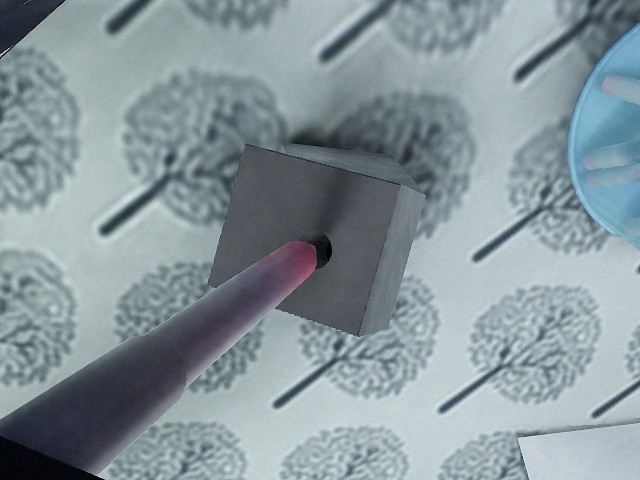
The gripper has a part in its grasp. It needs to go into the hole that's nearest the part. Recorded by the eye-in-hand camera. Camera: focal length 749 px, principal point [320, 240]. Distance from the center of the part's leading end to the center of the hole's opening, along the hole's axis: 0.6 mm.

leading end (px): [312, 248]
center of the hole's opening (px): [313, 250]
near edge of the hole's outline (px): [332, 251]
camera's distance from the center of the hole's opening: 18.3 cm
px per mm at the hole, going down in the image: 4.1
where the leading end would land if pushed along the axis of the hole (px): [312, 248]

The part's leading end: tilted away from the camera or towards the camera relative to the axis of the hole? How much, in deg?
9° away

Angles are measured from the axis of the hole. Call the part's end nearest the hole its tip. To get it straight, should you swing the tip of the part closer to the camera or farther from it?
closer

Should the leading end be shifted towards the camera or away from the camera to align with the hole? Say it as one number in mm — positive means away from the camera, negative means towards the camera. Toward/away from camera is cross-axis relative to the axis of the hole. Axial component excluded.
-0.2

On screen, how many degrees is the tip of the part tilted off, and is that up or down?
10°, up

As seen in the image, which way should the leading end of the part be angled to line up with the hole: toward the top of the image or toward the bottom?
bottom
